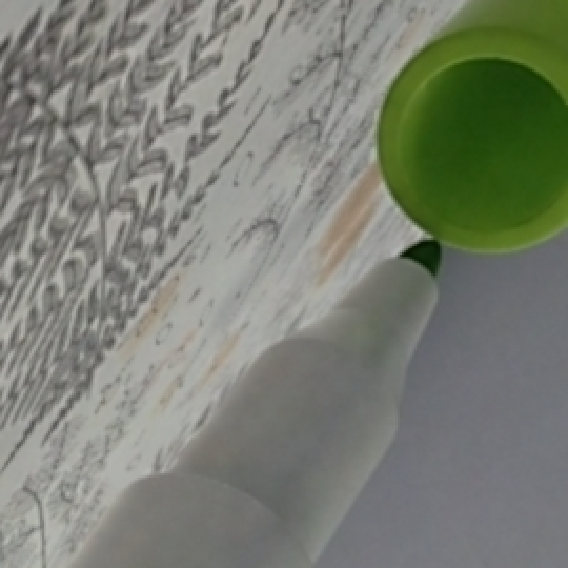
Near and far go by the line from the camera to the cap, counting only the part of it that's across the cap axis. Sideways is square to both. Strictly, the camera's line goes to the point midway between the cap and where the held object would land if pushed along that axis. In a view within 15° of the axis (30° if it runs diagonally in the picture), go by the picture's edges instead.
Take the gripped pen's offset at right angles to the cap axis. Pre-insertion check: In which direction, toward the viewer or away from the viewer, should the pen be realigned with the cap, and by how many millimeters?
Toward the viewer, 5.1 mm
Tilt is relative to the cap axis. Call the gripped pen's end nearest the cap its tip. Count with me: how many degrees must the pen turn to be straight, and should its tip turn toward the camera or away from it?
9 degrees, away from the camera.
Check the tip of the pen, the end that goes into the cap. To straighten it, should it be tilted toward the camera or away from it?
Away from it
